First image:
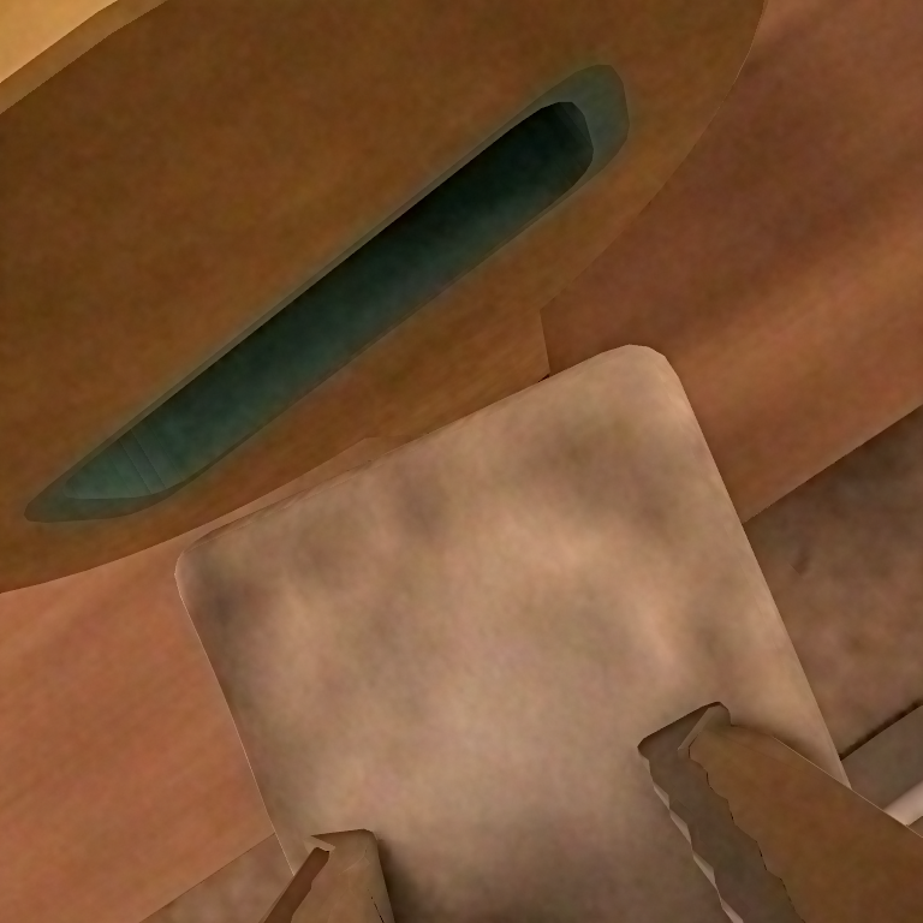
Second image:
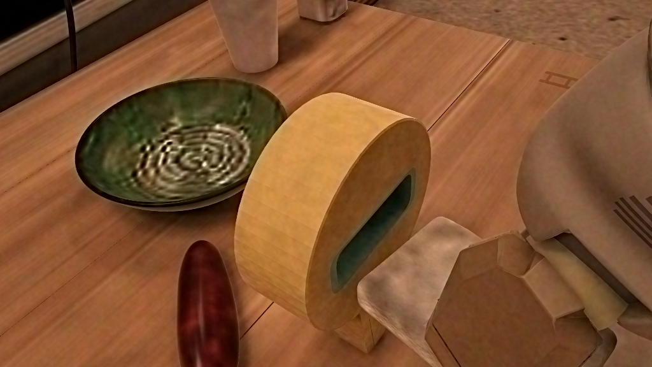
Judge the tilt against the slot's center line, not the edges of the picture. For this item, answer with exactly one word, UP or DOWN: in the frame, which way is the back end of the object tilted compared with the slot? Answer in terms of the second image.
DOWN
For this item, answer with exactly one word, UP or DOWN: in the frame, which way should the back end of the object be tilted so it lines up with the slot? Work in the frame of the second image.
UP
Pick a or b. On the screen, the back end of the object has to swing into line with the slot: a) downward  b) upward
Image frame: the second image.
b
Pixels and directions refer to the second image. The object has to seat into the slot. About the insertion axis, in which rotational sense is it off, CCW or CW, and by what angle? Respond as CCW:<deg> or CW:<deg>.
CCW:2
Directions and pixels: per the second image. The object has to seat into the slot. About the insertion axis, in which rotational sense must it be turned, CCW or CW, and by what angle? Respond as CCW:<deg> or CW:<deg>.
CW:2
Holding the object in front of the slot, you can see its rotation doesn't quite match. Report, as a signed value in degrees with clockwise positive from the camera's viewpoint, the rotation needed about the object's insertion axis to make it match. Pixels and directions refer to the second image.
+2 degrees
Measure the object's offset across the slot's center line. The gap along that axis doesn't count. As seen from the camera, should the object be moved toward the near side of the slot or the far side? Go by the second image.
near
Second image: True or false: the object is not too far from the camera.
False
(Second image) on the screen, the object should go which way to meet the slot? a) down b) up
b
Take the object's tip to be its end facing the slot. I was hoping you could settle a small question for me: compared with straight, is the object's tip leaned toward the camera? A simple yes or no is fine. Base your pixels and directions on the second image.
No
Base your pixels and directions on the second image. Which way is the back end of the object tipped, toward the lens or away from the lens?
Toward the lens
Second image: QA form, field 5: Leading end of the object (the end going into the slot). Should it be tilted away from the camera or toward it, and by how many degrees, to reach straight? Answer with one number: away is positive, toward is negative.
-6°
